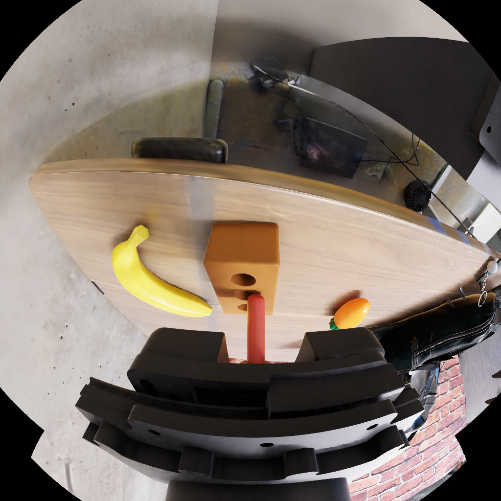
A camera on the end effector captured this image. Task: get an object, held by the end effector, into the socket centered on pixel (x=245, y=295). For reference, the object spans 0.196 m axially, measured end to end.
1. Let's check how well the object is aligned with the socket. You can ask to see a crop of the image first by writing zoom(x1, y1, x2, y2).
zoom(210, 270, 320, 380)
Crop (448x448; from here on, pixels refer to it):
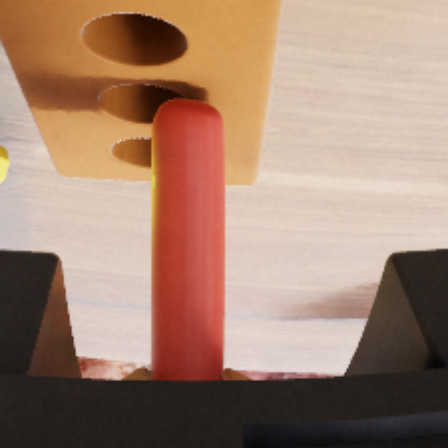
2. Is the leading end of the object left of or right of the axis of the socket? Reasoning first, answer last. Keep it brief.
Leading end at (188, 104), socket at (144, 105)
Gap along the axis ≈ 1.7 mm
Pushed straight in, it lands at (188, 97)
Its miss has a component of 43.9 px right
Scale that way ≈ 4.69 px/mm
Offset = 43.9 / 4.69 = 9.4 mm
=> right
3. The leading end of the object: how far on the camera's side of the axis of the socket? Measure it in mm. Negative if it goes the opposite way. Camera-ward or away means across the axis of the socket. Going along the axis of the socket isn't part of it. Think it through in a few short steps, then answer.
Leading end at (188, 104), socket at (144, 105)
Gap along the axis ≈ 1.7 mm
Pushed straight in, it lands at (188, 97)
Its miss has a component of 11.3 px closer to the camera
Scale that way ≈ 2.05 px/mm
Offset = 11.3 / 2.05 = 5.5 mm
=> +5.5
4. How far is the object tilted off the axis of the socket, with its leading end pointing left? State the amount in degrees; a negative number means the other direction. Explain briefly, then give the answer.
Leading end at (188, 104)
50 mm back along its center line: (167, 341)
If it were straight, that would be at (173, 340)
The difference has a component of 5.6 px left
At about 5.39 px/mm, that's 5.6 / 5.39 = 1.0 mm
Its tail end leans asin(1.0 / 50) = 1° that way, so its leading end points right
=> -1
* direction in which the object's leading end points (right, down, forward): [0.09, -0.79, 0.60]
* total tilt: 2°
